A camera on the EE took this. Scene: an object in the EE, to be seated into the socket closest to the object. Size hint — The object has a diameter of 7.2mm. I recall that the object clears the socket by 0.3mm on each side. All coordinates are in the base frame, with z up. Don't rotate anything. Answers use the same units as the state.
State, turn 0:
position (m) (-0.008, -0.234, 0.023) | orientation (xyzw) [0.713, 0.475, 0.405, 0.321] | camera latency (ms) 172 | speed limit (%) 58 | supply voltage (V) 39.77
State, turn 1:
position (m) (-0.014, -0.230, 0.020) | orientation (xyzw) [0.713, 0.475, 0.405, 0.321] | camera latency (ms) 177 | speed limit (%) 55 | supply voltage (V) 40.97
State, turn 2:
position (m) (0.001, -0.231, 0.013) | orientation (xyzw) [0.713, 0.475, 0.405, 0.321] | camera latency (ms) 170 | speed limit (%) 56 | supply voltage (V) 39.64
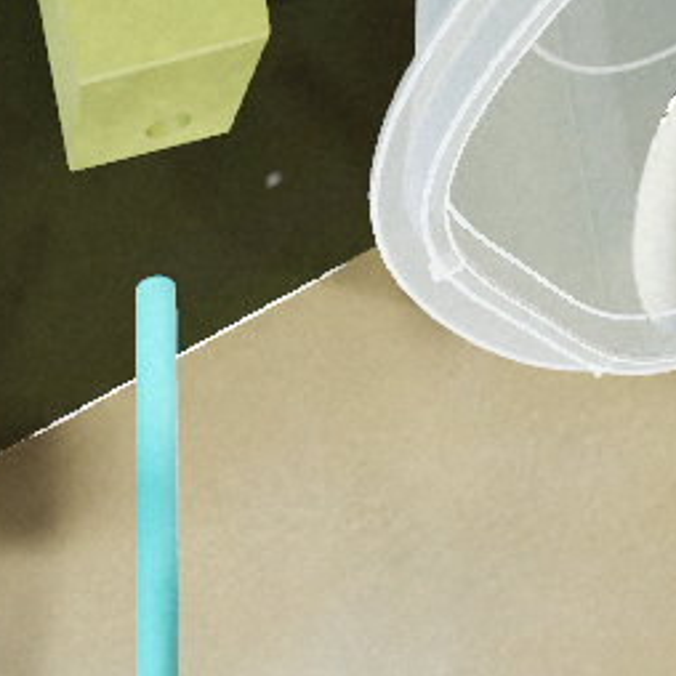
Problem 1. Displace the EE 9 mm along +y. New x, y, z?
(0.001, -0.222, 0.013)
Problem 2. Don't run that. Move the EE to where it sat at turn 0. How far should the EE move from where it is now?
(-0.009, -0.003, 0.010)
